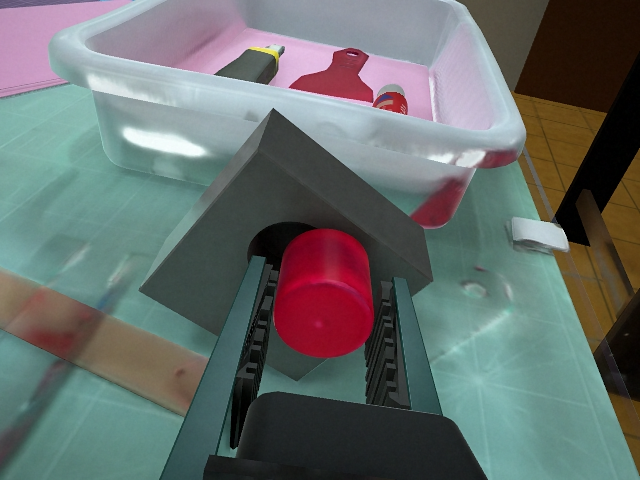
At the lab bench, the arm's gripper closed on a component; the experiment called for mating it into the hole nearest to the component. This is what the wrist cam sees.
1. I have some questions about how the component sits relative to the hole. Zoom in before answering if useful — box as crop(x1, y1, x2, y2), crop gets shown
crop(130, 120, 440, 430)
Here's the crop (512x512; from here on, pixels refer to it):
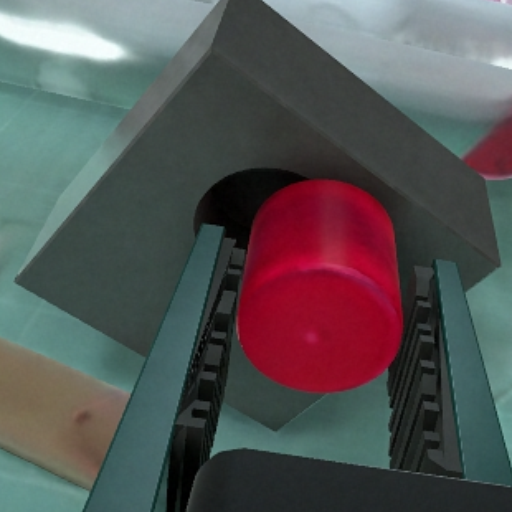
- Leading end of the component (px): (322, 239)
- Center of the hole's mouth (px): (268, 230)
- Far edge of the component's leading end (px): (313, 294)
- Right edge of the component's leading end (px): (393, 248)
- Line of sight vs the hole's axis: 38.9°
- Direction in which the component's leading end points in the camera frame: [0.05, -0.54, 0.84]
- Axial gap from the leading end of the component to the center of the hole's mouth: 1.8 mm
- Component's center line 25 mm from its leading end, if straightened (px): (314, 329)
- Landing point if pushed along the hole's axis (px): (322, 233)
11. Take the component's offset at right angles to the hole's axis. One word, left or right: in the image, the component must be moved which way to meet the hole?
left
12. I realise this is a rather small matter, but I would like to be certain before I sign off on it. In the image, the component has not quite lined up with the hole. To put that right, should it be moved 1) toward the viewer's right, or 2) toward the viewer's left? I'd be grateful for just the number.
2
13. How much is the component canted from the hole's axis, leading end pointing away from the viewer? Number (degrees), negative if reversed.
3.6
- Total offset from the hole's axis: 11.0 mm
